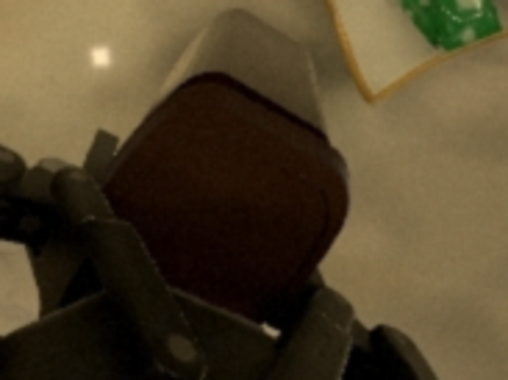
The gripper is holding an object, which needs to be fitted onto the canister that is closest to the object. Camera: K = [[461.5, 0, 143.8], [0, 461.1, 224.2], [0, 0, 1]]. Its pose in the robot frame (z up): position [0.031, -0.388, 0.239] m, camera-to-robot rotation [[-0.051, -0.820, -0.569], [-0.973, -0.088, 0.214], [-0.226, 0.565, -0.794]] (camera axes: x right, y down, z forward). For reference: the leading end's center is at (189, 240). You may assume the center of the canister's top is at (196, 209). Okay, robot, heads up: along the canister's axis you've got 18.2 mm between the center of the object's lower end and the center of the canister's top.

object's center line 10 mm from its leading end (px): (188, 260)
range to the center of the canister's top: 16.6 cm
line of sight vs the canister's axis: 34°
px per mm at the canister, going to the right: 2.8
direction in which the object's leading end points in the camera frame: [0.12, -0.59, 0.80]
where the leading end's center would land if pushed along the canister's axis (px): (197, 210)
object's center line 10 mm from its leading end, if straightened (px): (184, 259)
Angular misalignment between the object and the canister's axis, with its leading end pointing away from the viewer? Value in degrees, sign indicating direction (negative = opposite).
0
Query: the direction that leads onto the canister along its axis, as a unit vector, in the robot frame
[0.00, 0.00, -1.00]
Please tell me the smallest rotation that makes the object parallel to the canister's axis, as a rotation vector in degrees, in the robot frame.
[-6, 1, 0]
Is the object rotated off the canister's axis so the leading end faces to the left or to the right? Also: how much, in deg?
left, 6°
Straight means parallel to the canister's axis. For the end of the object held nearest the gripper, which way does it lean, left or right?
right
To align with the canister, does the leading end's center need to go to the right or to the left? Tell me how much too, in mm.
left, 0.3 mm
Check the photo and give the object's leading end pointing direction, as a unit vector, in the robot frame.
[0.02, 0.11, -0.99]
